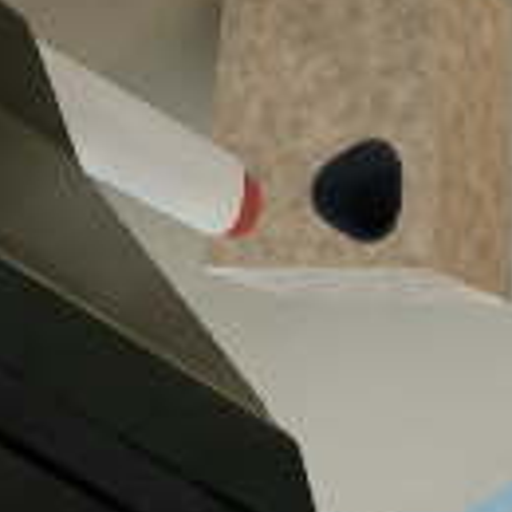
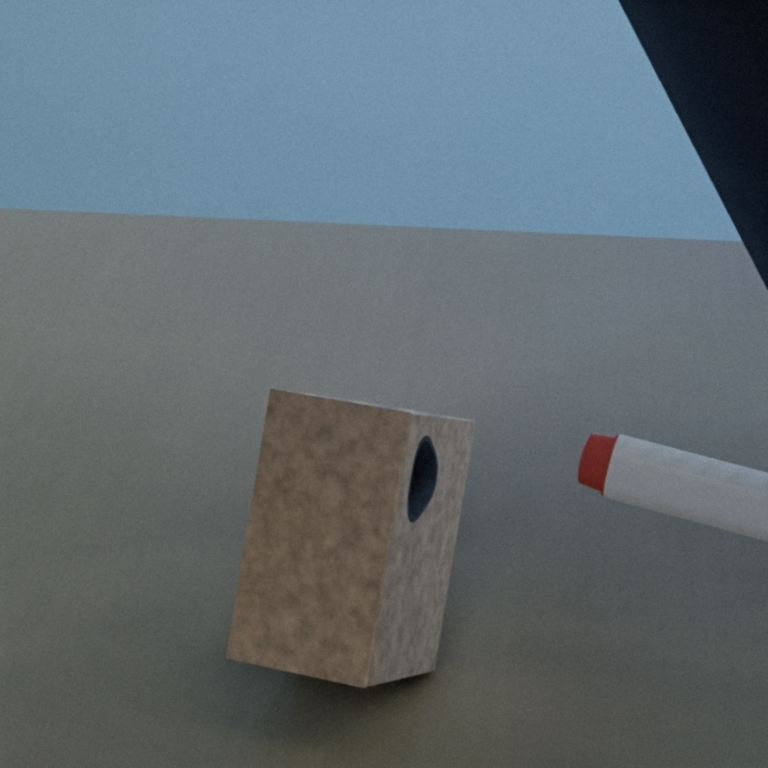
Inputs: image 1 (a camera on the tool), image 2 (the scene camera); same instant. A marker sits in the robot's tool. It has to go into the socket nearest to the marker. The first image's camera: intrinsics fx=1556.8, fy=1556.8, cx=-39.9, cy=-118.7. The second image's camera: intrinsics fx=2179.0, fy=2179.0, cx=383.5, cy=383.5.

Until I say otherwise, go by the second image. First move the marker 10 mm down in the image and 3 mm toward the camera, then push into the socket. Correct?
No. Swing the marker's back end 5 deg up in the image and 3 deg toward the camera, pivoting on its leading end. Then make that move, and push it straight in.
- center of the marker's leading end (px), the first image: (236, 207)
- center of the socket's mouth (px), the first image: (359, 190)
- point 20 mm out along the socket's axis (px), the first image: (296, 160)
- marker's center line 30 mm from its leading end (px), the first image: (112, 139)
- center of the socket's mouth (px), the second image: (422, 479)
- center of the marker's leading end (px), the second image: (583, 457)
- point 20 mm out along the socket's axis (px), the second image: (519, 496)
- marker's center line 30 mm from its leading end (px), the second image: (735, 498)
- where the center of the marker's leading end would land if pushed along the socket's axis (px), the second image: (436, 432)
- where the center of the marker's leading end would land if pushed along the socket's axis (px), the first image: (336, 249)
